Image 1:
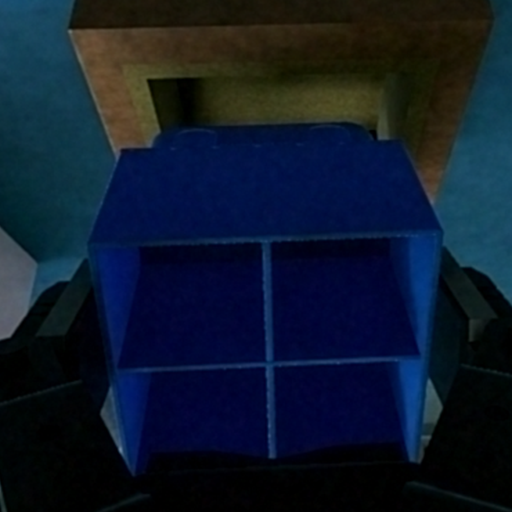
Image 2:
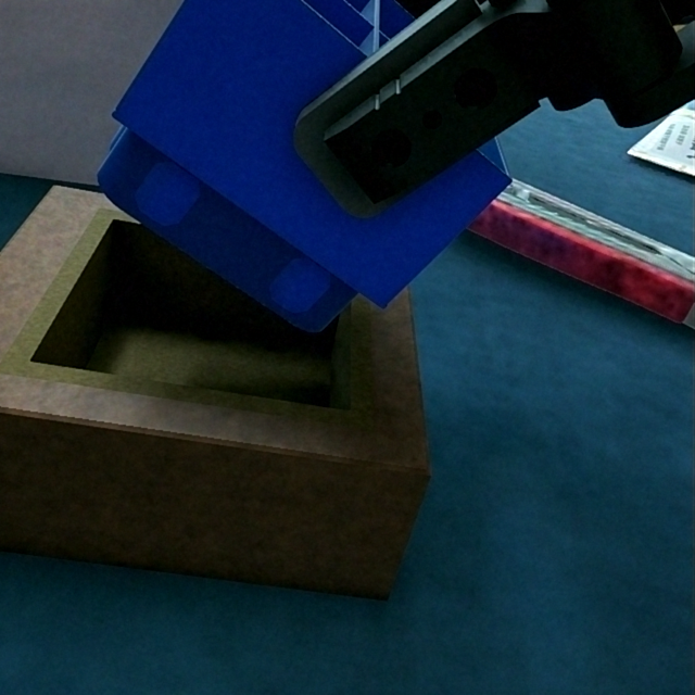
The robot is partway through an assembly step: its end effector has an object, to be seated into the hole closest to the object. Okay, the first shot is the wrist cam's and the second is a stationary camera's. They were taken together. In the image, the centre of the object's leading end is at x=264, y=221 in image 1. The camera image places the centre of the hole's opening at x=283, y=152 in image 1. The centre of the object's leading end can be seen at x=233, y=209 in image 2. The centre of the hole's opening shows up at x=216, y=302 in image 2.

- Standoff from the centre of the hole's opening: 23.2 mm
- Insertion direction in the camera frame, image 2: [-0.19, 0.80, 0.56]
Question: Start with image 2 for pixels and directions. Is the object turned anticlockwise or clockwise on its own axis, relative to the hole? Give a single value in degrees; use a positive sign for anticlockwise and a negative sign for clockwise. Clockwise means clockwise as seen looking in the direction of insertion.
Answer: -1
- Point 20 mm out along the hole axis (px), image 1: x=284, y=212
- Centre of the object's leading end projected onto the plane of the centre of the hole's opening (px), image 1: x=264, y=150
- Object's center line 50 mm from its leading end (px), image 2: x=369, y=38
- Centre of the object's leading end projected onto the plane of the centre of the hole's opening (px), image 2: x=223, y=291
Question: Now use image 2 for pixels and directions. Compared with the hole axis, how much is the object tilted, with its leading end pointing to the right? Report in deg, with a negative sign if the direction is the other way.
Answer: -28
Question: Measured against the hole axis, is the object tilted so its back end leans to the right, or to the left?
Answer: Right
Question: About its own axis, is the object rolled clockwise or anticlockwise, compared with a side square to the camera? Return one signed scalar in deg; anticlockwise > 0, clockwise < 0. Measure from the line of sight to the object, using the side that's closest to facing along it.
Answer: 9
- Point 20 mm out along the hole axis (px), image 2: x=224, y=230
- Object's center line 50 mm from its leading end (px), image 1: x=270, y=355
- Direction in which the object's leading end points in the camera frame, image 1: [-0.05, -0.44, 0.90]
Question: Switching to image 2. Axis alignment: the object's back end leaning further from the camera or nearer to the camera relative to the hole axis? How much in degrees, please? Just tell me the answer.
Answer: Nearer, 5°
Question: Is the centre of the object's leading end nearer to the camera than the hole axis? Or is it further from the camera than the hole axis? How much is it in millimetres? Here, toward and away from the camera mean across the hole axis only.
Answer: Further, 5.4 mm
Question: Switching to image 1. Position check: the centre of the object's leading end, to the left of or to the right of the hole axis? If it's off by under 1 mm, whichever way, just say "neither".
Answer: Left
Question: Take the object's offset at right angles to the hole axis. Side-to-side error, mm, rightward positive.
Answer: -5.5 mm
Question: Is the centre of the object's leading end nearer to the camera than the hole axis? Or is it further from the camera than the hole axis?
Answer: Nearer
